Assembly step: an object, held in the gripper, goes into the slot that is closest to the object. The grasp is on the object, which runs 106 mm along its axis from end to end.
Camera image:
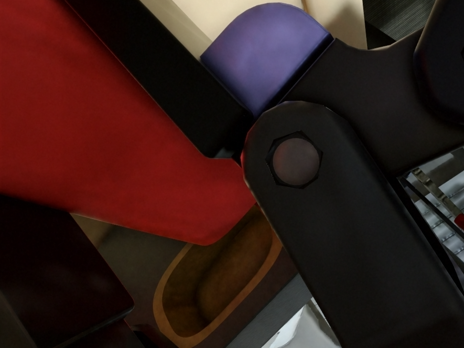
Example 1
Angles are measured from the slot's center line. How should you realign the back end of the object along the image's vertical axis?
Tilt it down

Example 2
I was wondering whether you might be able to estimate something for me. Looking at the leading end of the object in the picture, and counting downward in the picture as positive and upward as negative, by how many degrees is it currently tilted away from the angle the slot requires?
+4°

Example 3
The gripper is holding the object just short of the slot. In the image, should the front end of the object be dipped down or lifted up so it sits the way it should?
up

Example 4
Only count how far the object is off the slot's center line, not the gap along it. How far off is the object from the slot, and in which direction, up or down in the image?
25 mm up

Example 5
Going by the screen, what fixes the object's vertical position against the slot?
Bring it lower

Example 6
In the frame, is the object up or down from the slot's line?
It's up from the line in the frame.

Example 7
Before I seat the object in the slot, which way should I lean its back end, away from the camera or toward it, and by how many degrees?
Toward the camera, by 5 degrees.

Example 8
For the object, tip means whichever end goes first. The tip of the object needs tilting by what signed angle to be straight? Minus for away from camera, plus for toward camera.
-5°

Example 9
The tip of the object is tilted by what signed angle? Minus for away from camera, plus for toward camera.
+5°

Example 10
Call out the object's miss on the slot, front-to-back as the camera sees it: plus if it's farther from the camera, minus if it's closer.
-7 mm

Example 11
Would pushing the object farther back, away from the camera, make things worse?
No

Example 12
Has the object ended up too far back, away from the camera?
No
